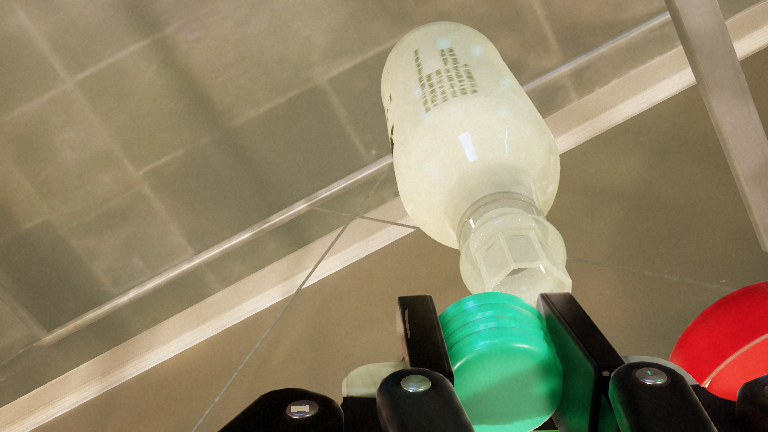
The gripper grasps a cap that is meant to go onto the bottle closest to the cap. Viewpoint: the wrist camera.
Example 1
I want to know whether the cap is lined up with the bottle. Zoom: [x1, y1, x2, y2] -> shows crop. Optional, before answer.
[330, 162, 600, 432]
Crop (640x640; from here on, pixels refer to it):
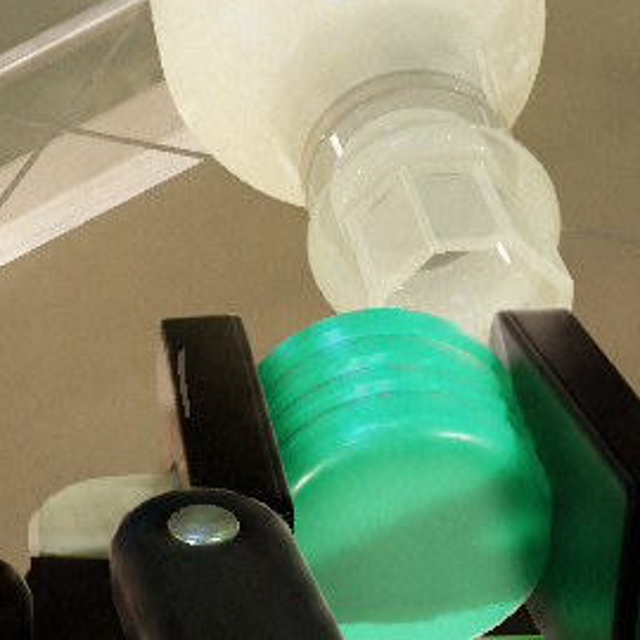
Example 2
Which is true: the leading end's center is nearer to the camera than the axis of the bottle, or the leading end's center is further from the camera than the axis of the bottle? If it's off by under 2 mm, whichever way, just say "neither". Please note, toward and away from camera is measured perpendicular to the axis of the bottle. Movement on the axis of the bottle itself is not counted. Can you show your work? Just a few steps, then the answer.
Leading end at x=371, y=420, bottle at x=469, y=325
Gap along the axis ≈ 7.9 mm
Pushed straight on, it lands at x=357, y=370
Its miss has a component of 9.2 px further from the camera
Scale that way ≈ 8.84 px/mm
Offset = 9.2 / 8.84 = 1.0 mm
Answer: neither
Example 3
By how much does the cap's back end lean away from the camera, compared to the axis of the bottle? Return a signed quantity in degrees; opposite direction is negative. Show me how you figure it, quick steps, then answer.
Leading end at x=371, y=420
10 mm back along its center line: x=390, y=493
If it were straight, that would be at x=391, y=490
The difference has a component of 2.1 px further from the camera
At about 9.31 px/mm, that's 2.1 / 9.31 = 0.2 mm
Its back end leans asin(0.2 / 10) = 1° that way, so its leading end points nearer to the camera
Answer: 1
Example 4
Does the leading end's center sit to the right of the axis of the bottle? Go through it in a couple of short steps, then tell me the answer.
Leading end at x=371, y=420, bottle at x=469, y=325
Gap along the axis ≈ 7.9 mm
Pushed straight on, it lands at x=357, y=370
Its miss has a component of 120.2 px to the left
Scale that way ≈ 10.82 px/mm
Offset = 120.2 / 10.82 = 11.1 mm
Answer: no
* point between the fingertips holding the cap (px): x=364, y=409
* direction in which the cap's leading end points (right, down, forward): [-0.05, -0.48, 0.88]
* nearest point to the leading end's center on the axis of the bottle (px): x=488, y=374
